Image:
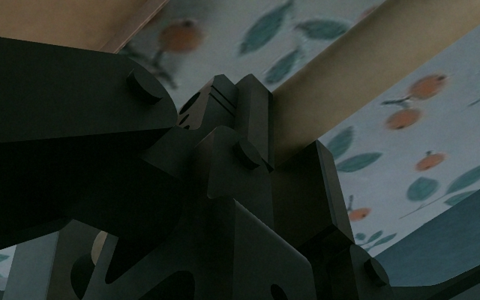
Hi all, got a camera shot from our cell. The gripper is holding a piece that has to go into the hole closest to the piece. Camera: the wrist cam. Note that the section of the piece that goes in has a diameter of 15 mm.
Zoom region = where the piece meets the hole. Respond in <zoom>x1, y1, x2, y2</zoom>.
<zoom>40, 170, 170, 300</zoom>
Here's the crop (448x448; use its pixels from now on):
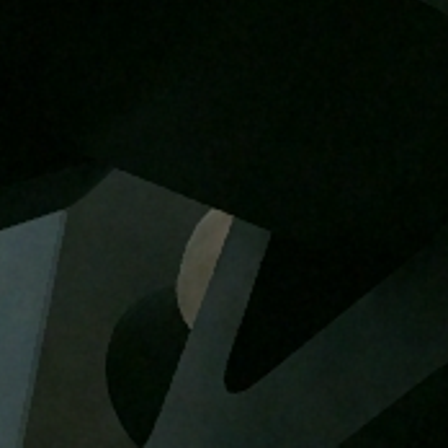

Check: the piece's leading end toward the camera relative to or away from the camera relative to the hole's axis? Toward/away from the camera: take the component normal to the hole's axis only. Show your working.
Leading end at (226, 301), hole at (201, 382)
Gap along the axis ≈ 5.1 mm
Pushed straight in, it lands at (195, 325)
Its miss has a component of 29.0 px away from the camera
Scale that way ≈ 8.92 px/mm
Offset = 29.0 / 8.92 = 3.3 mm
Answer: away

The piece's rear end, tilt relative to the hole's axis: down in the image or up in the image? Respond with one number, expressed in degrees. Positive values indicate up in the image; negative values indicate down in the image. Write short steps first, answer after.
Leading end at (226, 301)
10 mm back along its center line: (290, 251)
If it were straight, that would be at (290, 249)
The difference has a component of 1.5 px down in the image
At about 11.45 px/mm, that's 1.5 / 11.45 = 0.1 mm
Its rear end leans asin(0.1 / 10) = 1° that way, so its leading end points up in the image
Answer: -1

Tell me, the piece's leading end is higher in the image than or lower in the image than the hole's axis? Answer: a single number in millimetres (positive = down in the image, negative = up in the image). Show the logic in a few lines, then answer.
Leading end at (226, 301), hole at (201, 382)
Gap along the axis ≈ 5.1 mm
Pushed straight in, it lands at (195, 325)
Its miss has a component of 48.8 px up in the image
Scale that way ≈ 11.03 px/mm
Offset = 48.8 / 11.03 = 4.4 mm
Answer: -4.4
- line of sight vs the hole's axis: 40°
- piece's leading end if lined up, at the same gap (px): (233, 358)
